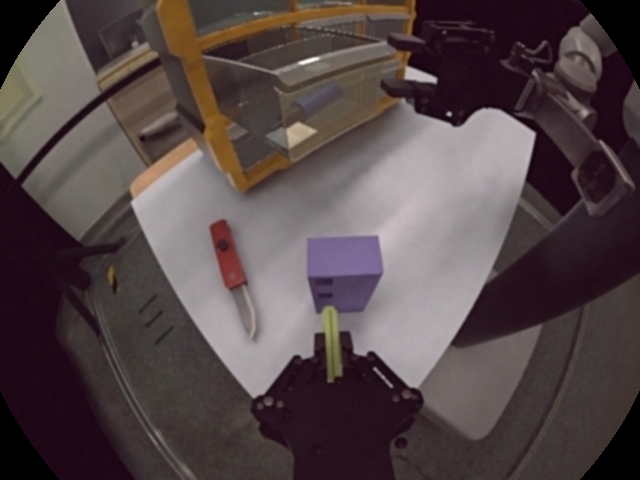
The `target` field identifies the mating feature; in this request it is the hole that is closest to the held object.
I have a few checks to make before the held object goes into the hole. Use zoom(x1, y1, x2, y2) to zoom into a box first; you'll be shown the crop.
zoom(280, 270, 380, 370)
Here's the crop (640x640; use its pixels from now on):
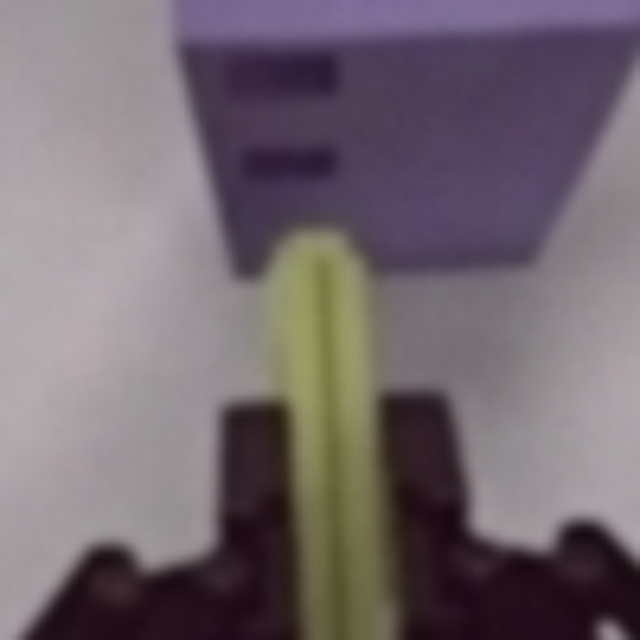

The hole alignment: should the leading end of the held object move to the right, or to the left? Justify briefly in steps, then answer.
Leading end at (310, 240), hole at (286, 164)
Gap along the axis ≈ 10.0 mm
Pushed straight in, it lands at (308, 161)
Its miss has a component of 21.5 px to the right
Scale that way ≈ 8.2 px/mm
Offset = 21.5 / 8.2 = 2.6 mm
Answer: Left
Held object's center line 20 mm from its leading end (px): (318, 404)
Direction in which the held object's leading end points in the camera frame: [-0.04, -0.88, 0.48]
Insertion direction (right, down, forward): [-0.02, -0.86, 0.50]
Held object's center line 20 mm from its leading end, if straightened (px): (316, 404)
